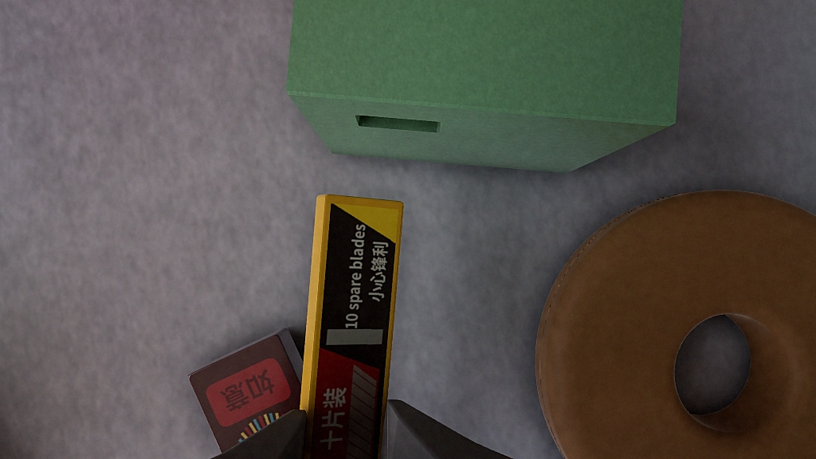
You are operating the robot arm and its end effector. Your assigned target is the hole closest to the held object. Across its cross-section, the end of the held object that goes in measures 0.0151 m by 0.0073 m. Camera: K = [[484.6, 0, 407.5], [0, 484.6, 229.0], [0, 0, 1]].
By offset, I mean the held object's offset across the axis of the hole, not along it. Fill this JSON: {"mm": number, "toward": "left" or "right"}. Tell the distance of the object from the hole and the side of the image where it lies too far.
{"mm": 6.0, "toward": "left"}
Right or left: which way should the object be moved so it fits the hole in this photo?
right
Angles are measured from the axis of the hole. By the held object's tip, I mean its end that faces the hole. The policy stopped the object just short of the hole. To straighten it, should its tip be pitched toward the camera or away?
Its tip should be pitched away from the camera.
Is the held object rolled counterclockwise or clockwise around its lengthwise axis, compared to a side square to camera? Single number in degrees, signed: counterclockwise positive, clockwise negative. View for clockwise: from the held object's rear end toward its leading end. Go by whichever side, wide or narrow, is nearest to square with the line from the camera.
-16
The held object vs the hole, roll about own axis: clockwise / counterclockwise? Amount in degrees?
Clockwise, 22 degrees
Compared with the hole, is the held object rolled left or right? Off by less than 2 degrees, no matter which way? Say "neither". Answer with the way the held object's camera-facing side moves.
Right
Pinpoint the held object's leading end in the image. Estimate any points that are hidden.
(360, 197)
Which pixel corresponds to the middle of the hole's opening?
(399, 124)
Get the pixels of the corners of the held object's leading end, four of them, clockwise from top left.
(316, 194), (324, 193), (405, 201), (392, 201)
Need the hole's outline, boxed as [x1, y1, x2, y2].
[354, 114, 443, 132]
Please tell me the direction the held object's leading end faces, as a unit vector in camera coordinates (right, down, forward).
[0.08, -1.00, -0.02]
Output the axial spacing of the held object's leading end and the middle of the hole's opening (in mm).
14.5 mm
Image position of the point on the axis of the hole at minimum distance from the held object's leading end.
(392, 200)
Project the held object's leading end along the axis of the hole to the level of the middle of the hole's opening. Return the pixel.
(367, 120)
